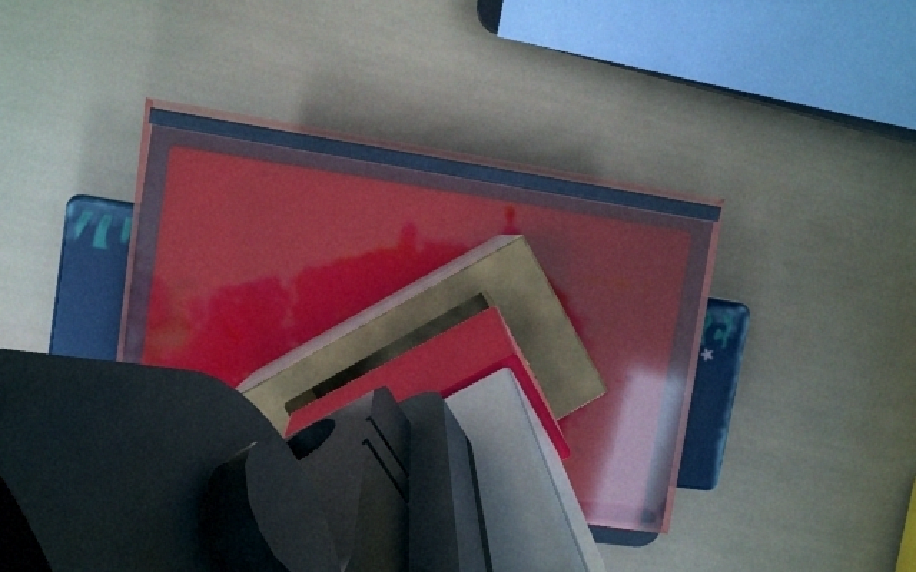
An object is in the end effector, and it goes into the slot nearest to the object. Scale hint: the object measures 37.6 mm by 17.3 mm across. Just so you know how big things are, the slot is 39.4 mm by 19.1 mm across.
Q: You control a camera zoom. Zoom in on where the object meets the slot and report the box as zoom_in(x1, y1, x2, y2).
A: zoom_in(210, 102, 680, 572)
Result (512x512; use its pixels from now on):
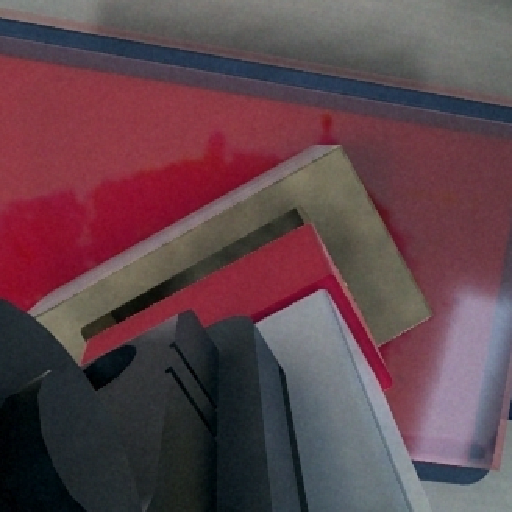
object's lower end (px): [225, 326]
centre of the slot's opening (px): [220, 319]
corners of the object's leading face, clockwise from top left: [85, 339], [310, 219], [362, 314], [146, 426]
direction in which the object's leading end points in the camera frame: [-0.08, -0.28, 0.96]
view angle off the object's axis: 26°
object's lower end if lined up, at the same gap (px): [221, 326]
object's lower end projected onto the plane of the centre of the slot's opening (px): [225, 319]
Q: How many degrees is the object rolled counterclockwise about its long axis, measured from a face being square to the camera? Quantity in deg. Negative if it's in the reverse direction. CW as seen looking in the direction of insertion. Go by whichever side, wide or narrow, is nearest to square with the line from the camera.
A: 27
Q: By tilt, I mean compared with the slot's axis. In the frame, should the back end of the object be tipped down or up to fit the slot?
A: up
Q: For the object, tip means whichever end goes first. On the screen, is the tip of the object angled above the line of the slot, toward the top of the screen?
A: Yes
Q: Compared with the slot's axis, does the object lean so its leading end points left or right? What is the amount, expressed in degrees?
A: left, 1°
